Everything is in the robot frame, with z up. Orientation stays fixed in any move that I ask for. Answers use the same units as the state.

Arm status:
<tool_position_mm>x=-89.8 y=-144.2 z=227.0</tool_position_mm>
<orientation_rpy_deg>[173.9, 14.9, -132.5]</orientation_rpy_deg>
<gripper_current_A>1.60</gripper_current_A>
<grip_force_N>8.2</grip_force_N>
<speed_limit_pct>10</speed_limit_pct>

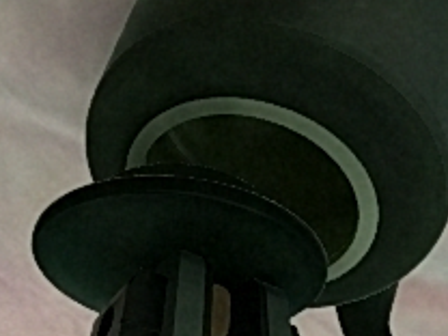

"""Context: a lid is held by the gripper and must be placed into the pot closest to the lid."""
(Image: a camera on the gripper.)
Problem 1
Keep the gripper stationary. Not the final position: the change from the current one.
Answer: x=0.0 y=0.0 z=0.0
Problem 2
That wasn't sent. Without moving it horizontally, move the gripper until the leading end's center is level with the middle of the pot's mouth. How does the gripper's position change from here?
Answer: x=0.0 y=0.0 z=-9.9
